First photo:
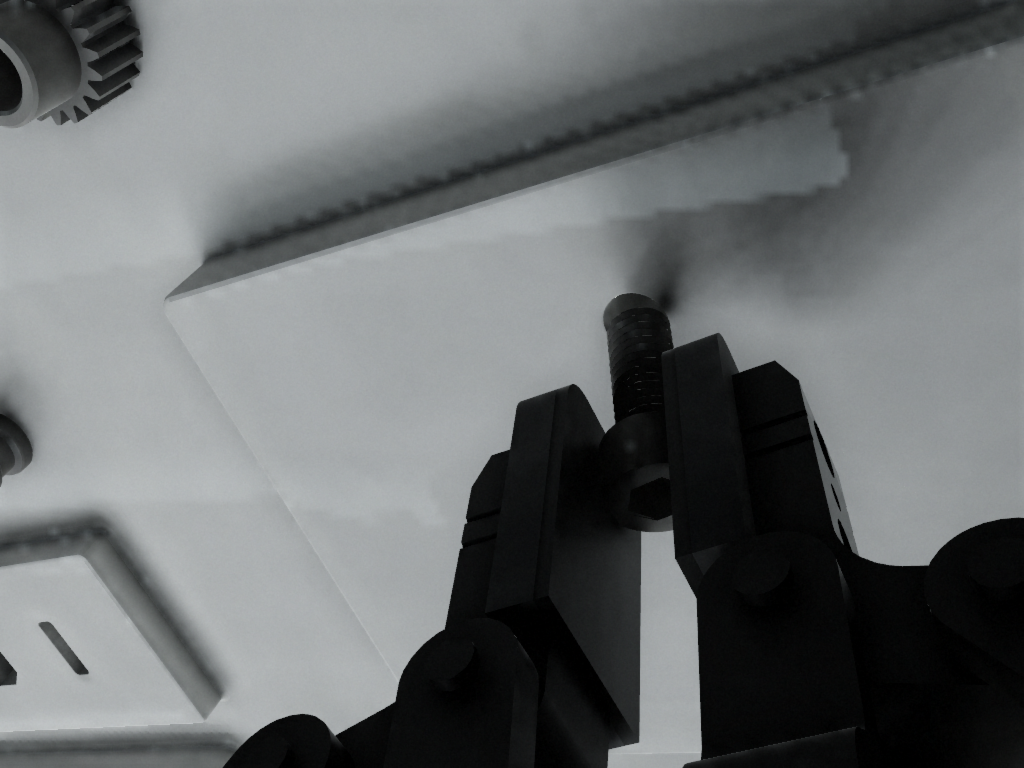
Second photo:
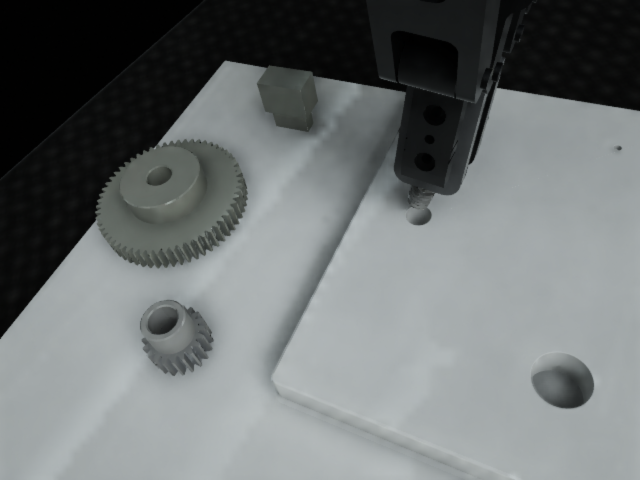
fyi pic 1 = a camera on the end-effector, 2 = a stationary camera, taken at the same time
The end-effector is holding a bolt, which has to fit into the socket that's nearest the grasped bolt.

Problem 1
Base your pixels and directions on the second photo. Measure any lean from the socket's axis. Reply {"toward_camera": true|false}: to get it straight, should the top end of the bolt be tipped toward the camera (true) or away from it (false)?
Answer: {"toward_camera": true}

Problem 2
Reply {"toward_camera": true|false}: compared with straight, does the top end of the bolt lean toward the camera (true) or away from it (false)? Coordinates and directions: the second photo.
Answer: {"toward_camera": false}

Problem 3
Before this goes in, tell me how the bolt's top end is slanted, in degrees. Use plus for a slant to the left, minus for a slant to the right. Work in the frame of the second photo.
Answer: -22°

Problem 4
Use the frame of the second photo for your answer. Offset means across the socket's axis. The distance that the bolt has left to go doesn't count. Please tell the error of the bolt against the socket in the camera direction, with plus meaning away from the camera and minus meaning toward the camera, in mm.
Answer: +2.5 mm

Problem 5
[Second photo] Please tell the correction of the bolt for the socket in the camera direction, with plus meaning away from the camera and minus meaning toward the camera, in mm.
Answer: -2.5 mm
